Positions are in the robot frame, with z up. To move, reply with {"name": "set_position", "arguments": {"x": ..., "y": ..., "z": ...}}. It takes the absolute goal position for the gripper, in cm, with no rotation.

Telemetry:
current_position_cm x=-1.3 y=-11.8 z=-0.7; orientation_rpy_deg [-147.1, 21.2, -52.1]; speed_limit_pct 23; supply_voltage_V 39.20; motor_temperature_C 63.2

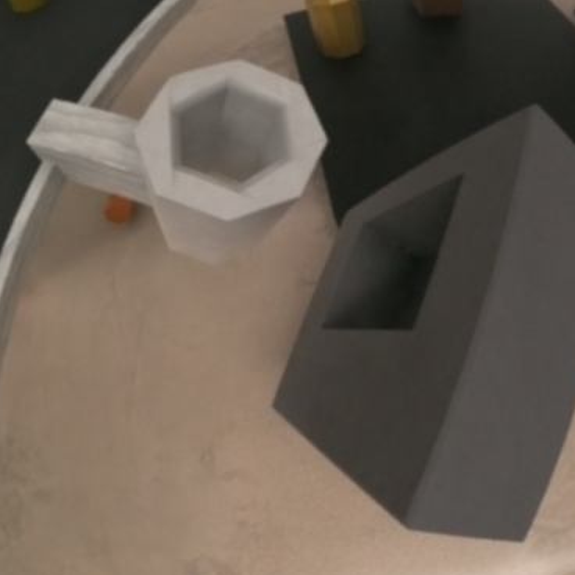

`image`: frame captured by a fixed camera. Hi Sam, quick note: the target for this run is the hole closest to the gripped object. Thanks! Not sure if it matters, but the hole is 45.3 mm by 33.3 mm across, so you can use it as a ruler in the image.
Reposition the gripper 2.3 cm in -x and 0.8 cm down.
{"name": "set_position", "arguments": {"x": -3.6, "y": -11.8, "z": -1.5}}
